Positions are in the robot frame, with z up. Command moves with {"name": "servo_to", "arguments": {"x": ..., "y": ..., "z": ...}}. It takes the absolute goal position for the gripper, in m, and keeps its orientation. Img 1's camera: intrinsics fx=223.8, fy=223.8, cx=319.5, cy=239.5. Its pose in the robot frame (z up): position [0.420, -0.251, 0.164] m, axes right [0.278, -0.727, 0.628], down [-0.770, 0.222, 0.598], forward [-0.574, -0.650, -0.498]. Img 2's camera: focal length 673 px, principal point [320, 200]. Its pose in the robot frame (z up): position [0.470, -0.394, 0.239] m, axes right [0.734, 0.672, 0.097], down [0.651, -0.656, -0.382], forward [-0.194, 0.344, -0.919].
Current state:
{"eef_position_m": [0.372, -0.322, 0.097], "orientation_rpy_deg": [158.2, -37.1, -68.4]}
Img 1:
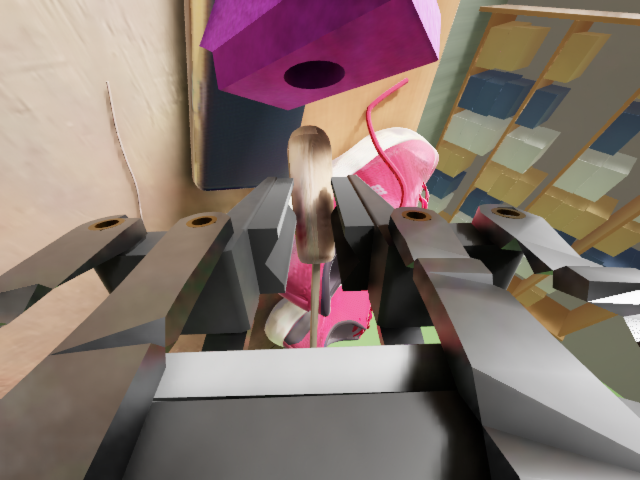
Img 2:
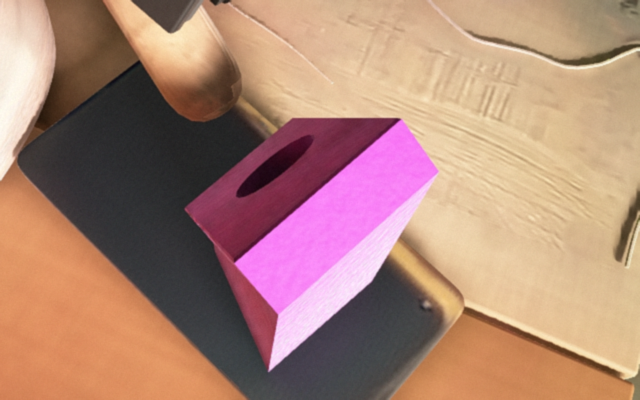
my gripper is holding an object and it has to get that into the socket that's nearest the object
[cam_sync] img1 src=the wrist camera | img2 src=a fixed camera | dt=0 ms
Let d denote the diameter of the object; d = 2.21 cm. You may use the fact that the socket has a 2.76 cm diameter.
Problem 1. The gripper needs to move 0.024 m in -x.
{"name": "servo_to", "arguments": {"x": 0.348, "y": -0.322, "z": 0.097}}
